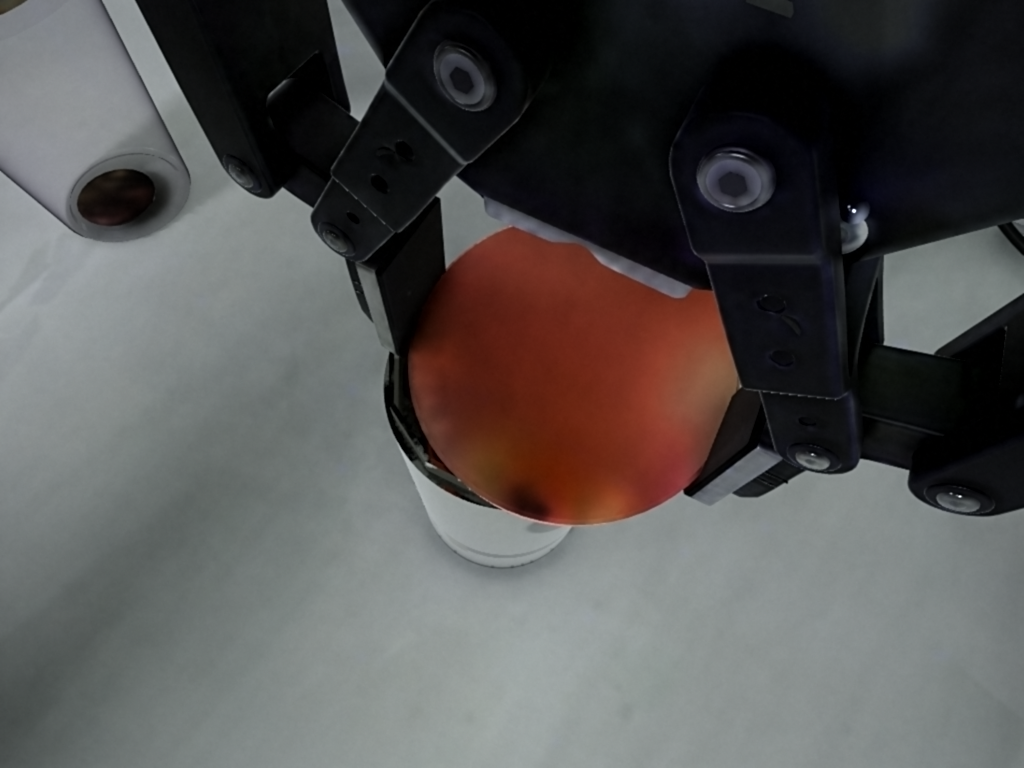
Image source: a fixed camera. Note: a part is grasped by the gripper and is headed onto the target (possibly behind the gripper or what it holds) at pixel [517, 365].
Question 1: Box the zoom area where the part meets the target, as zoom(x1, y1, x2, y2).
zoom(310, 120, 870, 680)
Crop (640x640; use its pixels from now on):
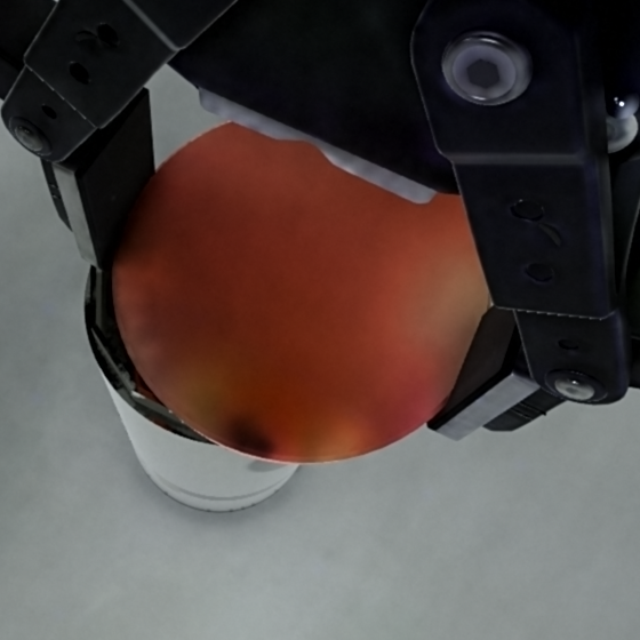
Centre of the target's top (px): (237, 280)
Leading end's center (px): (296, 285)
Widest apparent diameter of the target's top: 297 px
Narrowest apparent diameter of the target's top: 265 px
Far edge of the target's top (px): (265, 162)
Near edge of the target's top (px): (202, 424)
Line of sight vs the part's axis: 21°
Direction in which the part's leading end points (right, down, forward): [0.02, 0.32, 0.95]
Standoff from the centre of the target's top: 8.0 mm
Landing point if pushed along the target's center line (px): (291, 300)
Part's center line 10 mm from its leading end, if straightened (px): (303, 263)
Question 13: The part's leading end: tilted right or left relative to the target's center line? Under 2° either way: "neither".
Right
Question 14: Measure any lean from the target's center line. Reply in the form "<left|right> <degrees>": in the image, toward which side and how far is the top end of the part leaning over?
left 3
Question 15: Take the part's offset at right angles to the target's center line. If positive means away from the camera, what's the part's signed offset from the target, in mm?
-2.0 mm
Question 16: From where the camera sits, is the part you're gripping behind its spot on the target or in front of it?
In front
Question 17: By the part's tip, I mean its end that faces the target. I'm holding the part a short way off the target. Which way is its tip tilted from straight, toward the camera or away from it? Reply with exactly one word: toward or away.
away
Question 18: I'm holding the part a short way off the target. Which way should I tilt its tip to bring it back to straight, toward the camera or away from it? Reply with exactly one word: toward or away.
toward
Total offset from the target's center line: 13.3 mm
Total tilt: 7°
